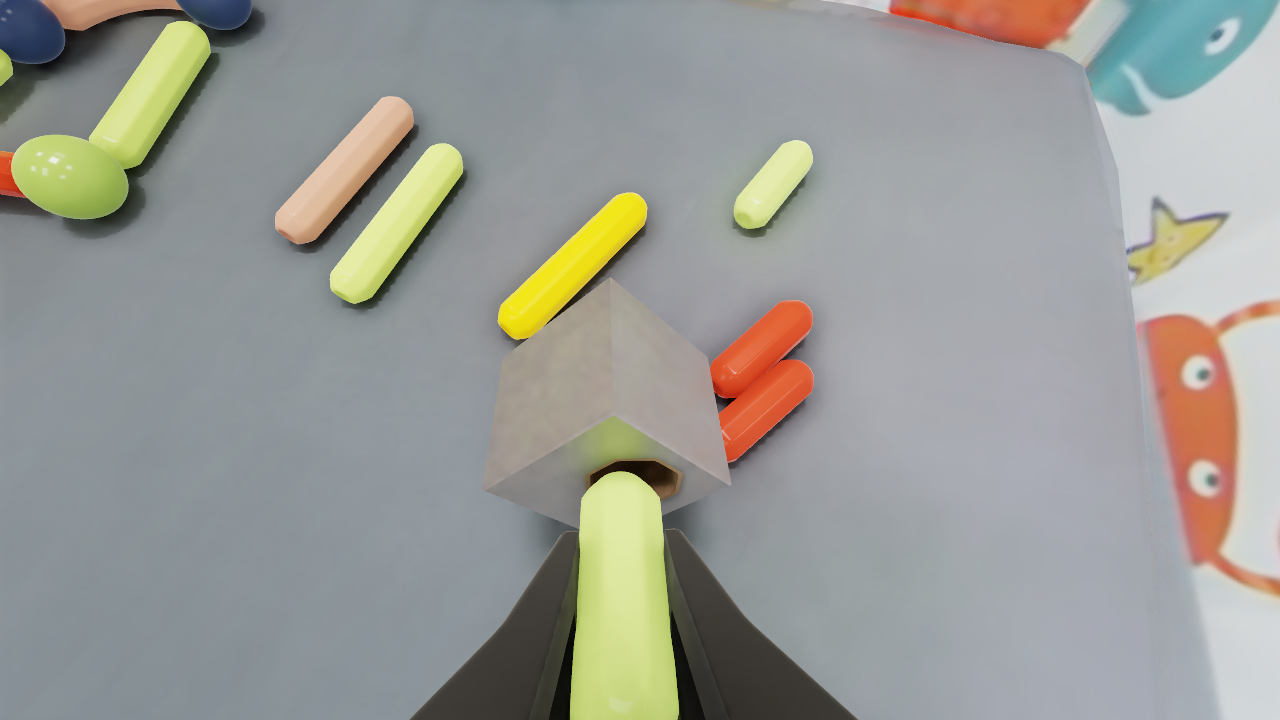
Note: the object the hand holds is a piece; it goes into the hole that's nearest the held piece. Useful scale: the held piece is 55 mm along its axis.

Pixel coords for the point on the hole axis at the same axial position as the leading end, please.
(633, 489)
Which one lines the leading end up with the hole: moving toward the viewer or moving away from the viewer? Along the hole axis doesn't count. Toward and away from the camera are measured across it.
Away
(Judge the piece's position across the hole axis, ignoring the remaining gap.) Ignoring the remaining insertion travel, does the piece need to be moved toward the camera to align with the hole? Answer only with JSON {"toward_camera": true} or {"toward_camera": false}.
{"toward_camera": false}
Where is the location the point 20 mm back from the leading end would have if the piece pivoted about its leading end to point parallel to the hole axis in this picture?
(622, 570)
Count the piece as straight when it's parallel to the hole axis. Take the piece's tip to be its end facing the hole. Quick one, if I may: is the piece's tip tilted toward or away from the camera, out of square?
Away
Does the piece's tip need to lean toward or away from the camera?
It needs to lean toward the camera.
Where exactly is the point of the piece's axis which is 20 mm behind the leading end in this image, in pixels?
(621, 562)
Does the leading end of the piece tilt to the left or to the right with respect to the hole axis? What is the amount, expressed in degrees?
Right, 0.5°
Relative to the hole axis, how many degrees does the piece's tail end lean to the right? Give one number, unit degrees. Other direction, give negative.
-0.5
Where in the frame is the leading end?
(620, 486)
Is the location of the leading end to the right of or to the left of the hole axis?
Left
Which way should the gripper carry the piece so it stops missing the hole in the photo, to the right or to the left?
It should carry it to the right.
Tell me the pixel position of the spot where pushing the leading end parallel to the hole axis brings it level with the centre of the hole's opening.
(619, 481)
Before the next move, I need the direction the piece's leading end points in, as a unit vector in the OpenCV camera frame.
[-0.04, -0.61, 0.79]
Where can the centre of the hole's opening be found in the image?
(633, 484)
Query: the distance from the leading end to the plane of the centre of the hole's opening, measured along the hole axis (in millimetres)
1.4 mm
